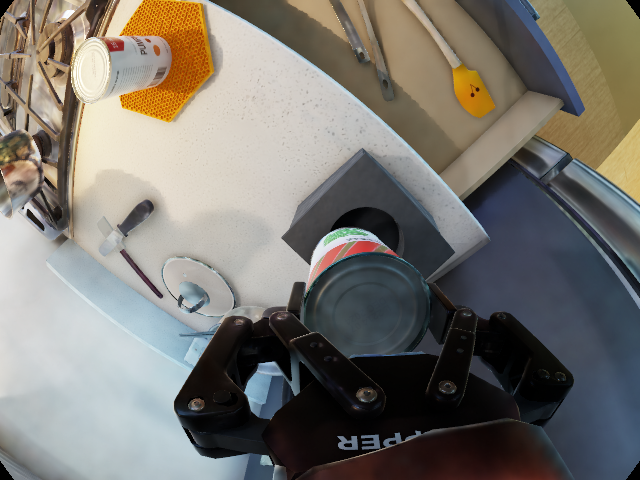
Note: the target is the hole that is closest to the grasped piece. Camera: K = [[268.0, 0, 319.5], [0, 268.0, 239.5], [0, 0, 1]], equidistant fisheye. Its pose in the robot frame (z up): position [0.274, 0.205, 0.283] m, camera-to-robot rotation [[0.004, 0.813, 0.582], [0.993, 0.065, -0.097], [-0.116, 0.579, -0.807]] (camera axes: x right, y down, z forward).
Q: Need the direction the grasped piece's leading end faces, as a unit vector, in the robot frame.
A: [0.44, -0.09, -0.89]

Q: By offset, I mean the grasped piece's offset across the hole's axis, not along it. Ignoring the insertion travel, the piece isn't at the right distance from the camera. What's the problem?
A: It's too far from the camera.

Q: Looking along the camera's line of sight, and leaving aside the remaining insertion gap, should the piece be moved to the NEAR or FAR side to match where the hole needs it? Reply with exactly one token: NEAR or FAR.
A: NEAR

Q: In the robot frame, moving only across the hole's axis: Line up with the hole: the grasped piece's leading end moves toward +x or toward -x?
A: -x

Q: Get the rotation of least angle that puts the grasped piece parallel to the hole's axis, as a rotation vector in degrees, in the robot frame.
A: [5, 5, 2]

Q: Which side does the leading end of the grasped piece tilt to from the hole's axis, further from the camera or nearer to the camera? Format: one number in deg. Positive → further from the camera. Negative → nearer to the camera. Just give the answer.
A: +4

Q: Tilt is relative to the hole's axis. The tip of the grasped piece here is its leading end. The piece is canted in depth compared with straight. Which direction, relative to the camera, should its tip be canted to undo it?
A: Toward the camera

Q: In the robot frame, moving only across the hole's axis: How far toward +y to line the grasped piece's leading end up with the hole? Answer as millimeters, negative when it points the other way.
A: +16

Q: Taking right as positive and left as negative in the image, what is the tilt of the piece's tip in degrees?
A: -6°

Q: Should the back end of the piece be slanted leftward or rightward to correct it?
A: It should be slanted leftward.
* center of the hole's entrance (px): [366, 245]
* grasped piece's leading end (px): [349, 266]

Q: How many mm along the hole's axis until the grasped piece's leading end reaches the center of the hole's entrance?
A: Hard to tell from this far: probably 16 to 45 mm. A closer look would help.
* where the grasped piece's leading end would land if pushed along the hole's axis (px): [350, 257]
